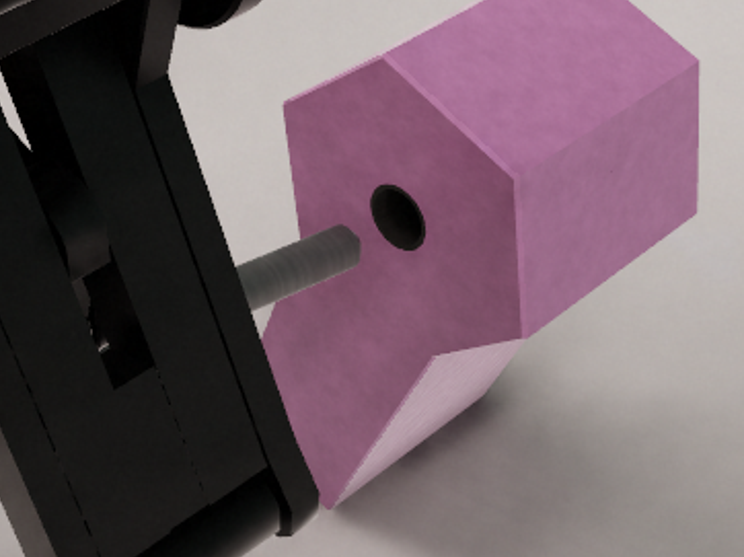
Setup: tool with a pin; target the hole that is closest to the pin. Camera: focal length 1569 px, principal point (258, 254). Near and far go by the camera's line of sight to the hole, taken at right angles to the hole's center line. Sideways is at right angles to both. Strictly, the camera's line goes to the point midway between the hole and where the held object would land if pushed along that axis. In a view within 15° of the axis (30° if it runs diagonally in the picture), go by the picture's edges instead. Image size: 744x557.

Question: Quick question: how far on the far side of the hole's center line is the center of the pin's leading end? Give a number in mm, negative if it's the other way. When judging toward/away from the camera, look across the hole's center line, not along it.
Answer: -1.7
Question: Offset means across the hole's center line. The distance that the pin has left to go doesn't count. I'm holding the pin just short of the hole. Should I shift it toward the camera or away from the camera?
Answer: I should shift it away from the camera.
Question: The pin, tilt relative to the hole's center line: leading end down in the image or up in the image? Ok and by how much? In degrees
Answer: down, 7 degrees
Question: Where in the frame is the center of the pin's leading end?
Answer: (354, 242)
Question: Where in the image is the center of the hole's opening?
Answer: (397, 217)
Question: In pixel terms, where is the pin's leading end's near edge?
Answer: (366, 234)
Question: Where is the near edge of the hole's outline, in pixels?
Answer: (414, 207)
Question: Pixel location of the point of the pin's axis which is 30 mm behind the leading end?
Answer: (128, 338)
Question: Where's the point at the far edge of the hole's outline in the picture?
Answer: (381, 227)
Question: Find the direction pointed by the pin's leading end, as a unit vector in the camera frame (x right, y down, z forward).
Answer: [0.77, -0.32, 0.55]
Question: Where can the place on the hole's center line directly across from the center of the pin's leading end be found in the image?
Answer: (347, 249)
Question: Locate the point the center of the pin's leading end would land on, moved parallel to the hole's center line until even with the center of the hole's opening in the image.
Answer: (405, 210)
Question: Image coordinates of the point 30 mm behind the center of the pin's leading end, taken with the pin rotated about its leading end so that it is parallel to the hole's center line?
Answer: (145, 372)
